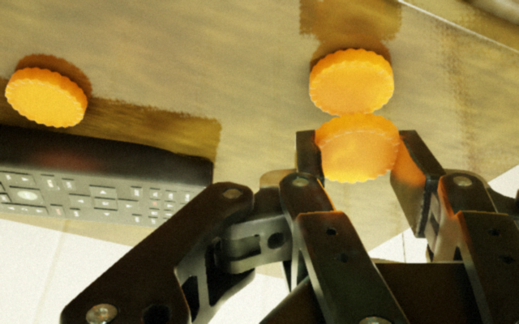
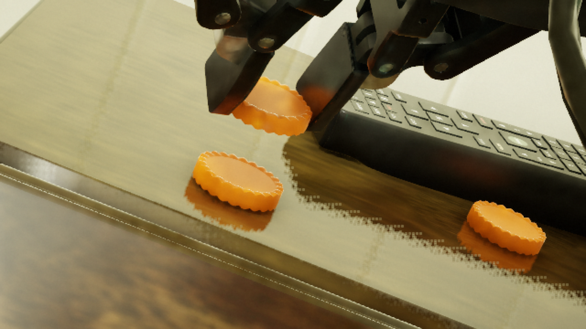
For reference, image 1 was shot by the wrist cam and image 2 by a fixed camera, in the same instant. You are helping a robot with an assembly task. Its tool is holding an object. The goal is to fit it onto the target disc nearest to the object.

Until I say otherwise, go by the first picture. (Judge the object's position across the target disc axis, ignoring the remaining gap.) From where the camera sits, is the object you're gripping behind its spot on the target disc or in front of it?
Behind

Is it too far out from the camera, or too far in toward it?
Too far out from the camera, 2 mm.

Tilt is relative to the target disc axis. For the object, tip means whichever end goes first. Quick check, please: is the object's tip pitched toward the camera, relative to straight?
No

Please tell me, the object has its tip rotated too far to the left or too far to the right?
Too far to the left.
